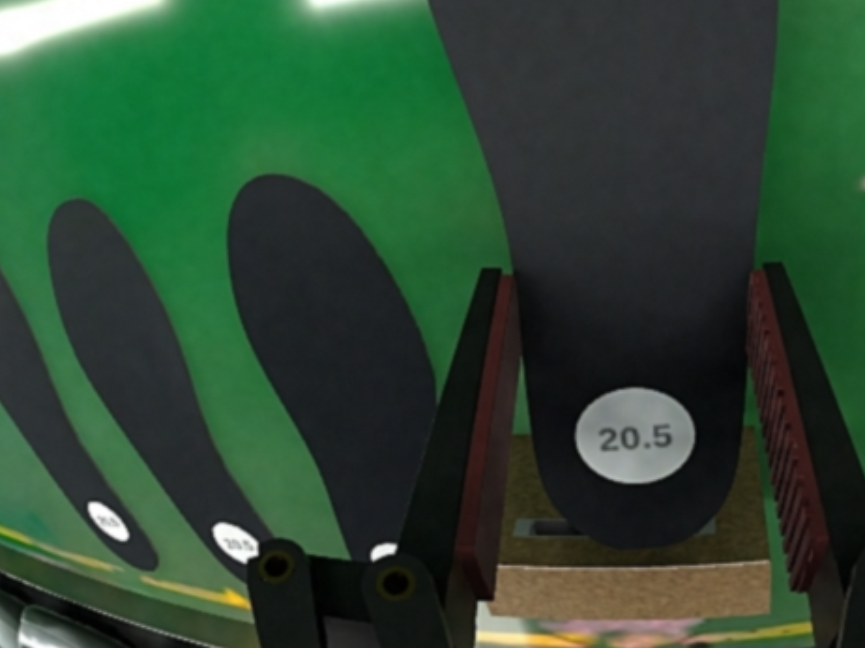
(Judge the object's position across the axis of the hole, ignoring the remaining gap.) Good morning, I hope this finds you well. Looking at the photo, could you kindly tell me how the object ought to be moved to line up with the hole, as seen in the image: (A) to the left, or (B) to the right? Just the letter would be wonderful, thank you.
A
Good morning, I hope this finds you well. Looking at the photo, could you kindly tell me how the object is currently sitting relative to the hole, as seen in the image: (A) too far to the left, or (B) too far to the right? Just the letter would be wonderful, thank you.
B
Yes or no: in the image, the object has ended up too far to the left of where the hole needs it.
No
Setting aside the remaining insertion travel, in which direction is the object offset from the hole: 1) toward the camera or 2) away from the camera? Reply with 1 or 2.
1
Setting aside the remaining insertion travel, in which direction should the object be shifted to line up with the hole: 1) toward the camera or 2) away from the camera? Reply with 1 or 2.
2
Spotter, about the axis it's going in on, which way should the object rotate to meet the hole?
Clockwise
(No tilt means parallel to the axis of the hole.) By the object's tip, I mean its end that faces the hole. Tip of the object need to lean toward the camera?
No
